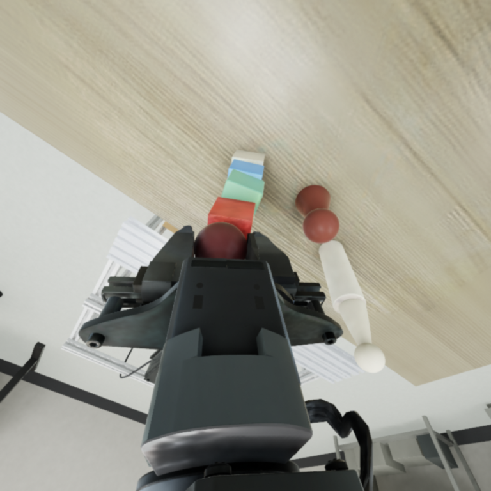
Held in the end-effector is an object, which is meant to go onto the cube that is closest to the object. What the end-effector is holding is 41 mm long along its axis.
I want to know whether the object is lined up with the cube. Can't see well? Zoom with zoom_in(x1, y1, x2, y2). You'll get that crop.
zoom_in(160, 200, 270, 310)
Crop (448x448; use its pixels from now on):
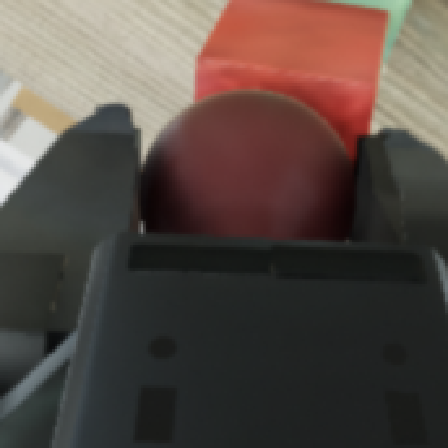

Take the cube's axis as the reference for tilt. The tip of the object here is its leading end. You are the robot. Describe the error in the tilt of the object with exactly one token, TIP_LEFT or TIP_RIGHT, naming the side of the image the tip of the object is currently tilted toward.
TIP_LEFT

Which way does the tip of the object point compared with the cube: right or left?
Left
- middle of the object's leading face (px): (249, 163)
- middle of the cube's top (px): (278, 149)
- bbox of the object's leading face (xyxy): [156, 84, 341, 234]
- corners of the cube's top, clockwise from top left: (194, 52), (382, 88), (352, 236), (185, 204)
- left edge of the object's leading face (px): (158, 142)
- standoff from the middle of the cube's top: 5.2 mm
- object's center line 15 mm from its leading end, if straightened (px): (229, 219)
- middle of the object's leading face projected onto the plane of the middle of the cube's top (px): (256, 146)
